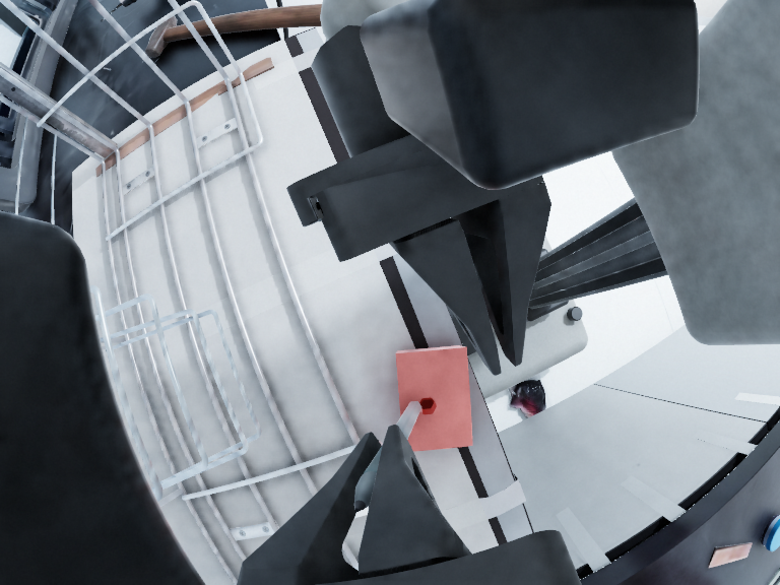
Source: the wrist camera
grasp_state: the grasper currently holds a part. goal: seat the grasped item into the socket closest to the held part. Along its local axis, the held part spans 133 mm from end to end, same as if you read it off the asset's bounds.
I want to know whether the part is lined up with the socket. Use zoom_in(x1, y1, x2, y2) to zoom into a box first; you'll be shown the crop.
zoom_in(350, 350, 460, 460)
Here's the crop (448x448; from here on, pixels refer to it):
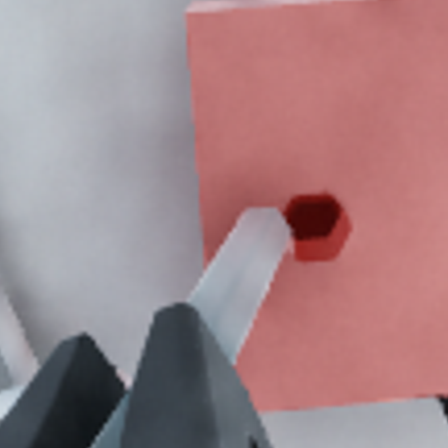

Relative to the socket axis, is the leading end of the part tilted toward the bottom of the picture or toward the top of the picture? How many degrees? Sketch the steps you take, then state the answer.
Leading end at (262, 232)
30 mm back along its center line: (237, 280)
If it were straight, that would be at (266, 278)
The difference has a component of 2.7 px toward the bottom of the picture
At about 7.33 px/mm, that's 2.7 / 7.33 = 0.4 mm
Its rear end leans asin(0.4 / 30) = 1° that way, so its leading end points toward the top of the picture
Final answer: Up, 1°

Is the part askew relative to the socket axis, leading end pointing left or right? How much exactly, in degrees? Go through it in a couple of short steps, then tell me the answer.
Leading end at (262, 232)
30 mm back along its center line: (237, 280)
If it were straight, that would be at (266, 278)
The difference has a component of 29.3 px left
At about 7.69 px/mm, that's 29.3 / 7.69 = 3.8 mm
Its rear end leans asin(3.8 / 30) = 7° that way, so its leading end points right
Final answer: Right, 7°

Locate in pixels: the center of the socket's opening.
(314, 228)

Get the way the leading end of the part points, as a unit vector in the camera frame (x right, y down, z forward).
[0.18, 0.10, 0.98]

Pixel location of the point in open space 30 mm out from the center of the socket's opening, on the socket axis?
(325, 271)

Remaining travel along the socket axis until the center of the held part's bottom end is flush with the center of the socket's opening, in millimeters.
Hard to tell from nearly end-on: roughly 0 to 23 mm. A look from the side would help.

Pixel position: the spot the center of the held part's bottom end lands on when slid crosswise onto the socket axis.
(315, 234)
